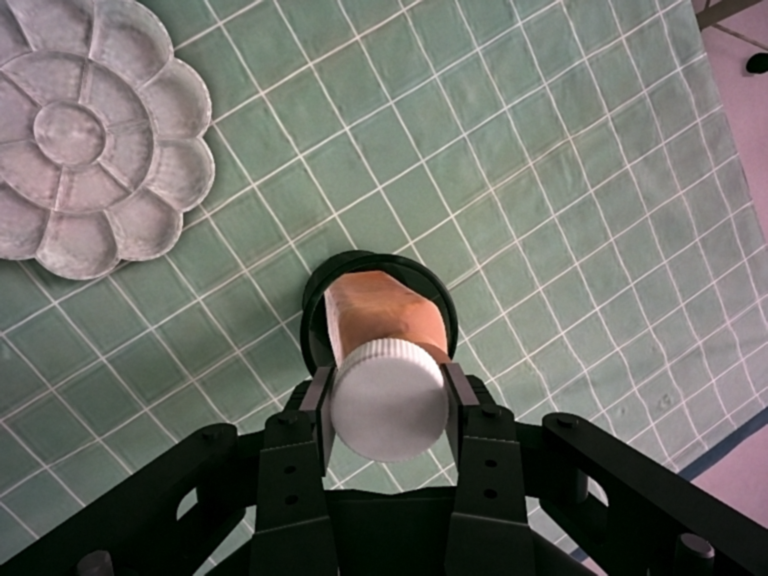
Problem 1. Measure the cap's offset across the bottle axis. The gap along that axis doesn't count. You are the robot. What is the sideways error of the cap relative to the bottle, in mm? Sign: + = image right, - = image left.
-12 mm
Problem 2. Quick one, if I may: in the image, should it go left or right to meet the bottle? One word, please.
right
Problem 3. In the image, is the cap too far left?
Yes
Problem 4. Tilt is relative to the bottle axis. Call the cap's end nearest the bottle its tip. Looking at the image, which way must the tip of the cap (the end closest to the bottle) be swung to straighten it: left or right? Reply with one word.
left
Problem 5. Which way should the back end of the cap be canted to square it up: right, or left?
It should be canted right.
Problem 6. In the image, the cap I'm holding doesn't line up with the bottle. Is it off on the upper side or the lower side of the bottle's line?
upper
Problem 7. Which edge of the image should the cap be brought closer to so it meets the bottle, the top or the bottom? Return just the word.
bottom
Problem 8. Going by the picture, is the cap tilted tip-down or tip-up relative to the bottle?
tip-up
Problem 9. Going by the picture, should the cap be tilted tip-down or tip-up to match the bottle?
tip-down
